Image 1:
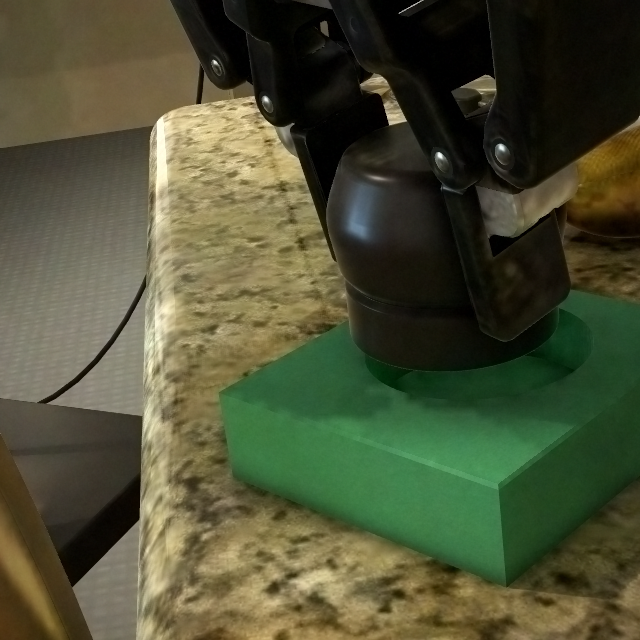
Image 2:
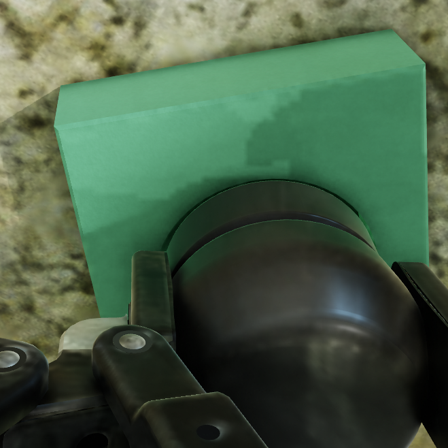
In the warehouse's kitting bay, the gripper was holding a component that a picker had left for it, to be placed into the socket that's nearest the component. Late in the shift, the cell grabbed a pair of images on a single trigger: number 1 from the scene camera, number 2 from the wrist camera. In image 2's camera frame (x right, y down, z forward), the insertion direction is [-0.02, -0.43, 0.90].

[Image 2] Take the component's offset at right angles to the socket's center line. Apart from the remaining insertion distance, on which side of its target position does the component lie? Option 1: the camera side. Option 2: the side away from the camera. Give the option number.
1
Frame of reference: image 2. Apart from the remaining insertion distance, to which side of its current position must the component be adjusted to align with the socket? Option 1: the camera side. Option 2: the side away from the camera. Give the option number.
2
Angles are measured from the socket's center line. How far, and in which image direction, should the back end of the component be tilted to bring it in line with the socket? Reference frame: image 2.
2° to the right
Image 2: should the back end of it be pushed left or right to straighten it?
right
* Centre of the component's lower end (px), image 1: x=453, y=324
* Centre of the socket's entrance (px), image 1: x=477, y=345
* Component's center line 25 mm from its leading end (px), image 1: x=447, y=222
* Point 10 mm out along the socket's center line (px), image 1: x=474, y=306
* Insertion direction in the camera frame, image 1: [0.12, 0.91, 0.40]
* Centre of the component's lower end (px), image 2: x=267, y=271
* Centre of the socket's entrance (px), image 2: x=266, y=277
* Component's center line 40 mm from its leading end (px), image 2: x=300, y=407
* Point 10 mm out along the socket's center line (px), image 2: x=274, y=303
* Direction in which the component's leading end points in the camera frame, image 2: [0.01, -0.43, 0.90]
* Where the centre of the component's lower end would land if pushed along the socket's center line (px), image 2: x=261, y=248
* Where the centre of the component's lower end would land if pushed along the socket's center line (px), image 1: x=457, y=360
